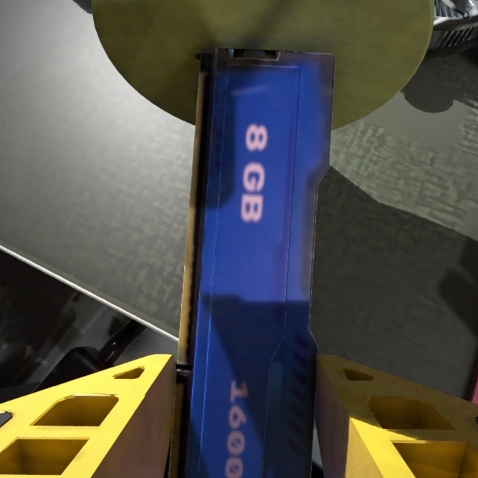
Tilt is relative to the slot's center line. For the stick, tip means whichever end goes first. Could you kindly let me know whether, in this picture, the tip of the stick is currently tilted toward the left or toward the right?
The tip is tilted toward the left.

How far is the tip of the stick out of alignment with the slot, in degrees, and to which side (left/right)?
2 degrees, left

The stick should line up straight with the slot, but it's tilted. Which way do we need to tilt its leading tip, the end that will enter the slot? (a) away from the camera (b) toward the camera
a

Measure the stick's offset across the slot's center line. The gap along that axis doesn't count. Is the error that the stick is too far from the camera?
No

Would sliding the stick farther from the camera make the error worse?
No

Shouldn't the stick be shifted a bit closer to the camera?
No

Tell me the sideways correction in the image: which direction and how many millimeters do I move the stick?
Left, 2 mm

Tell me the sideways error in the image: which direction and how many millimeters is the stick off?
Right, 2 mm
